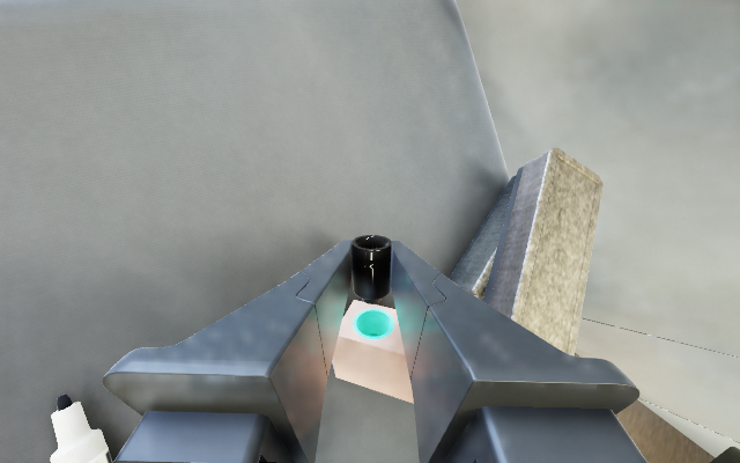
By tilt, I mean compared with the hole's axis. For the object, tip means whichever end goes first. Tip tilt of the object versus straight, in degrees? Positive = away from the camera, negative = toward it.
-4.3°

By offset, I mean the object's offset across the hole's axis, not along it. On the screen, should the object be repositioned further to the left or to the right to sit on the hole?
It should be repositioned further to the right.

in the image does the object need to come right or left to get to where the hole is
right

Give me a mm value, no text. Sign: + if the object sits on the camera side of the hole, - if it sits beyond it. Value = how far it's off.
5.7

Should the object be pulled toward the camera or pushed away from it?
pushed

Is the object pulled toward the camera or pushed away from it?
pulled
